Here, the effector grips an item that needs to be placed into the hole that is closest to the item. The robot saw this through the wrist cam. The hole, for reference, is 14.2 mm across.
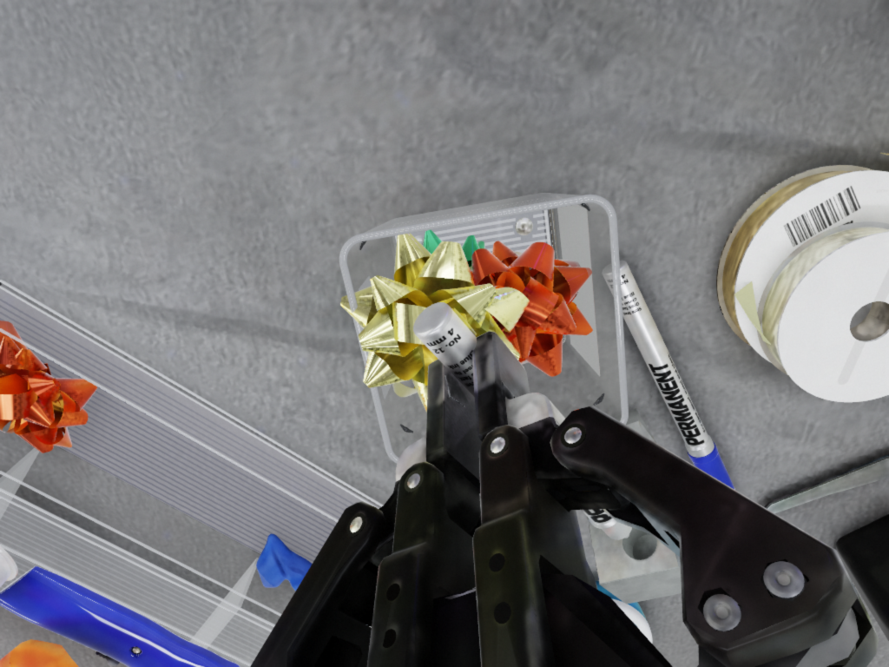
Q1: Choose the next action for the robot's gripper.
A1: Swing the item's back end 7 degrees toward the bottom of the picture, pivoting on its leading end. Move the item 3.2 mm to the right and 1.9 mm toward the bottom of the picture. Then guide it straight in.
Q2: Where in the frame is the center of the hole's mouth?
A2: (639, 542)
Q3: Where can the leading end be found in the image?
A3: (626, 535)
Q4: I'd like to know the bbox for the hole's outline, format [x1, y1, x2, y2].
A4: [622, 524, 657, 560]
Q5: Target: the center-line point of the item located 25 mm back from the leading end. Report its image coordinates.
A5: (600, 506)
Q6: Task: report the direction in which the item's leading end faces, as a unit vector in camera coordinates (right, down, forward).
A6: [0.57, 0.63, 0.53]
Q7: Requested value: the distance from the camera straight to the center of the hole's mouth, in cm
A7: 26.6 cm
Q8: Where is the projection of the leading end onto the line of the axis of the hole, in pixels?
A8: (635, 538)
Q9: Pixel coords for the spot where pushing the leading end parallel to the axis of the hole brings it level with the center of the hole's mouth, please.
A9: (630, 539)
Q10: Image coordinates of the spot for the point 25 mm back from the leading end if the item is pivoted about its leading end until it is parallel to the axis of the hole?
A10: (603, 513)
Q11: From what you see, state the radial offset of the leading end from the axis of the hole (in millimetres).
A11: 3.7
